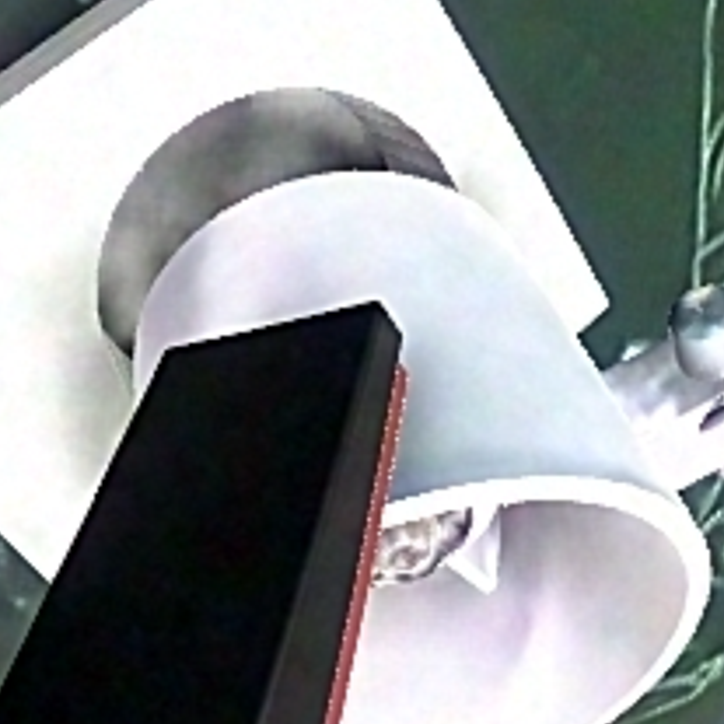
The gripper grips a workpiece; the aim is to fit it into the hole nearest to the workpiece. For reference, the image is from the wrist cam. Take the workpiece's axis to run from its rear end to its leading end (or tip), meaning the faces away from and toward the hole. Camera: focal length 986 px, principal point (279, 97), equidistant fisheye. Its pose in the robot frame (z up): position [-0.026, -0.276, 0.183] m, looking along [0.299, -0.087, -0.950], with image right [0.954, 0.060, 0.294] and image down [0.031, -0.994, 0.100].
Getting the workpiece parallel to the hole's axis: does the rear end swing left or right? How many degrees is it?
right, 8 degrees
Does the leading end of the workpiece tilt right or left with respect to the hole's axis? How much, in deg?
right, 8 degrees
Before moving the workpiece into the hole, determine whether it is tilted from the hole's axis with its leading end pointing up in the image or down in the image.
up
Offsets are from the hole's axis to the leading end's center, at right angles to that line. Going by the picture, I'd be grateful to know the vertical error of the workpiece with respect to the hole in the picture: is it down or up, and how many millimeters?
Down, 6.7 mm
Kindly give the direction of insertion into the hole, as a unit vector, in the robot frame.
[0.00, 0.00, -1.00]
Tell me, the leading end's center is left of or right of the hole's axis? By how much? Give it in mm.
right, 3.0 mm
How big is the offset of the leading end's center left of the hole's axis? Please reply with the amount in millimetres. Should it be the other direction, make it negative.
-3.0
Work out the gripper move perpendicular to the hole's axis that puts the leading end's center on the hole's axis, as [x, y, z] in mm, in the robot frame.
[-3.4, 6.5, 0.0]
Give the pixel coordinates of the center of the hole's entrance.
(294, 283)
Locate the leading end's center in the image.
(338, 348)
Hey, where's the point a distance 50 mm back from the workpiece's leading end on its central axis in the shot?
(429, 642)
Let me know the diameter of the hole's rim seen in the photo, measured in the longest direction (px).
390 px
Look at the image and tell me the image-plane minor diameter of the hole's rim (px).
355 px
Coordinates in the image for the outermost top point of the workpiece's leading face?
(354, 169)
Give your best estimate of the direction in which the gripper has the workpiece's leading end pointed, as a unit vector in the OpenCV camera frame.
[-0.14, -0.39, 0.91]
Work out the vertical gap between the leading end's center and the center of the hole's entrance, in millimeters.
10.7 mm
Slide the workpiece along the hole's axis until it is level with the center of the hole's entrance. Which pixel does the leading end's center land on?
(313, 324)
